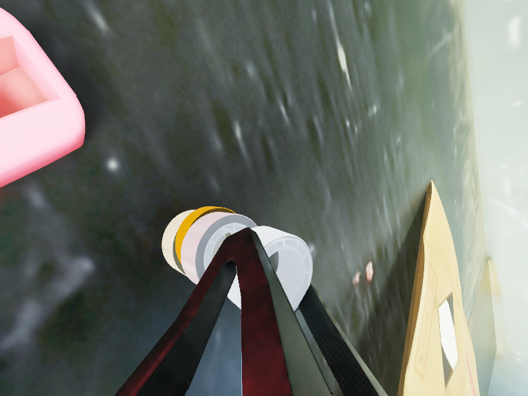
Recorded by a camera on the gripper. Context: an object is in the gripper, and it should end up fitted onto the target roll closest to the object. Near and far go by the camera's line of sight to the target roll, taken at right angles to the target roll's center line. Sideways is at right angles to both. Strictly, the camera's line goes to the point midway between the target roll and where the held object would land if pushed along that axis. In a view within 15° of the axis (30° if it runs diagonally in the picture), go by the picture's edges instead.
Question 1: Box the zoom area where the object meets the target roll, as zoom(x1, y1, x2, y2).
zoom(110, 140, 310, 340)
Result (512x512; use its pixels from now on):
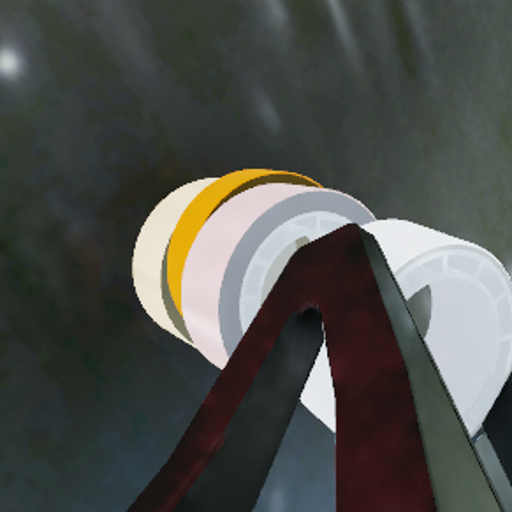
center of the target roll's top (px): (314, 293)
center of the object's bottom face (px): (376, 320)
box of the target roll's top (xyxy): [216, 189, 394, 400]
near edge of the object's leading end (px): (295, 291)
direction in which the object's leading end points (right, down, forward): [-0.60, -0.12, 0.79]
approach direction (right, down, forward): [-0.65, -0.03, 0.76]
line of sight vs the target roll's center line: 36°
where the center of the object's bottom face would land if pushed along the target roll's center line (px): (300, 293)
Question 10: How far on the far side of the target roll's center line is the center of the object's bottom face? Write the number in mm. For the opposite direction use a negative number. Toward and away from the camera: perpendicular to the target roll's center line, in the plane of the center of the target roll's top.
-3
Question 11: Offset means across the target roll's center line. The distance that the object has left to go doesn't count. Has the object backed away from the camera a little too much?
No
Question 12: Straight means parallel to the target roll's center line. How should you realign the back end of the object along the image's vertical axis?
Tilt it up
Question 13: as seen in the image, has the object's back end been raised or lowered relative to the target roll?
it's been lowered.
